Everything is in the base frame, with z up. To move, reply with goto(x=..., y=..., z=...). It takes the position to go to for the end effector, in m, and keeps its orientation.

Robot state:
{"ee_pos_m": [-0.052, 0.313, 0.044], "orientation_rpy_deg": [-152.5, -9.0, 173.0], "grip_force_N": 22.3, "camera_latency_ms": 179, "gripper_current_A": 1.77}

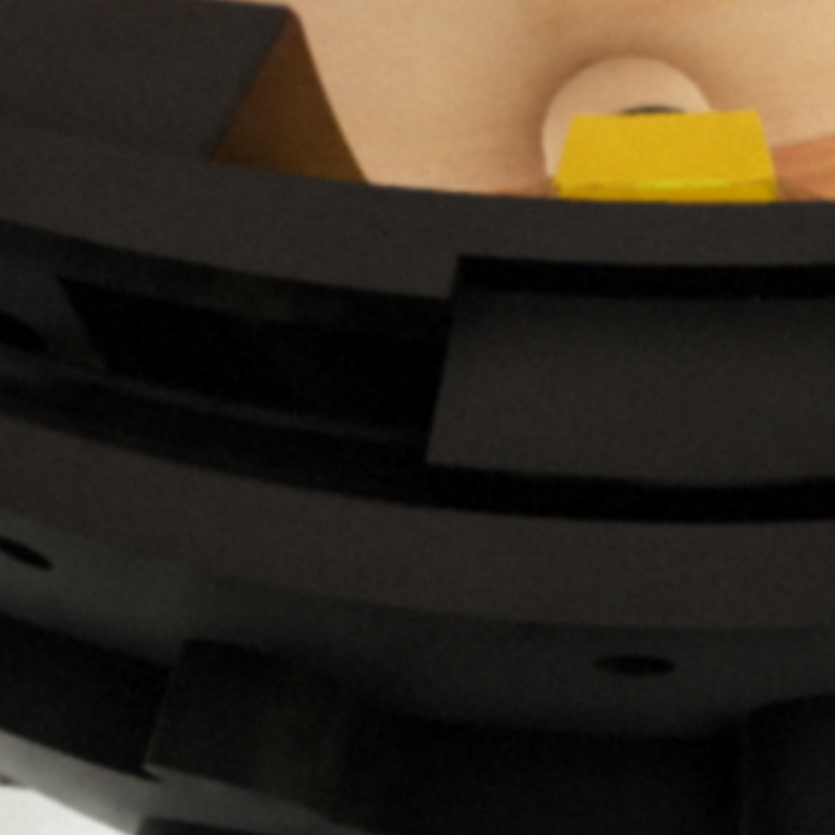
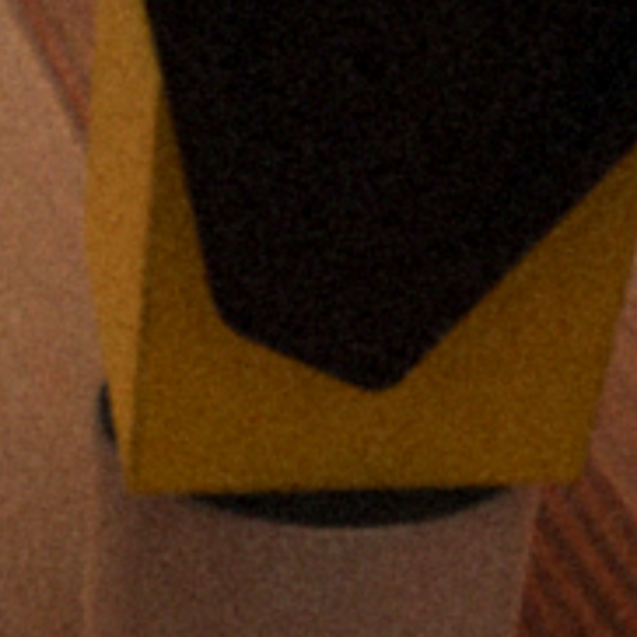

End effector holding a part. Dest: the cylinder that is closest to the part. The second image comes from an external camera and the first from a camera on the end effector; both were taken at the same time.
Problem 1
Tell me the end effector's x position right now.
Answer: -0.052
